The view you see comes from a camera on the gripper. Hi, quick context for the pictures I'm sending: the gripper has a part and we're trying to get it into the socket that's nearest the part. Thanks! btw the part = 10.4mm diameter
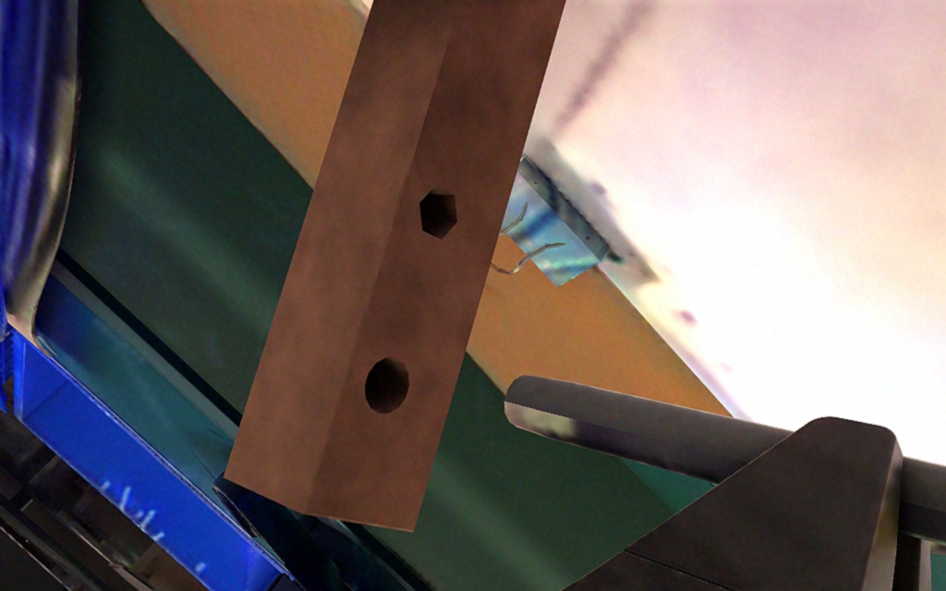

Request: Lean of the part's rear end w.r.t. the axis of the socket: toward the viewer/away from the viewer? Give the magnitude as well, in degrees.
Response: toward, 4°
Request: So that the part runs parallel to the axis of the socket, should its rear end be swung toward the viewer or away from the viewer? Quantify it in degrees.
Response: away, 4°
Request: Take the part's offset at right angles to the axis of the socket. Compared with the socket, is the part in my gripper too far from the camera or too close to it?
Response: It's too far from the camera.
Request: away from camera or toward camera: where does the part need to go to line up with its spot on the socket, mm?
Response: toward camera, 3 mm
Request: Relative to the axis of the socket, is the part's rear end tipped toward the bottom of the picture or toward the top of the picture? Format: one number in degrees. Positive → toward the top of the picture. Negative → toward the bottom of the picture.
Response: 0
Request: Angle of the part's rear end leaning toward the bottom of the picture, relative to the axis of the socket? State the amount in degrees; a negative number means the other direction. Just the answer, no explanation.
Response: 0
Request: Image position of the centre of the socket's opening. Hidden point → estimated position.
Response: (387, 385)
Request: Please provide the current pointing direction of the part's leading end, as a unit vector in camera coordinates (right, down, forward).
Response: [-0.64, -0.08, 0.76]
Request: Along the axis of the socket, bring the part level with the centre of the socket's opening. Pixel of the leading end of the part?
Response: (403, 371)
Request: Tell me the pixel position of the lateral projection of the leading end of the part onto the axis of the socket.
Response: (503, 416)
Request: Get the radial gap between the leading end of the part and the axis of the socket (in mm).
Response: 5 mm
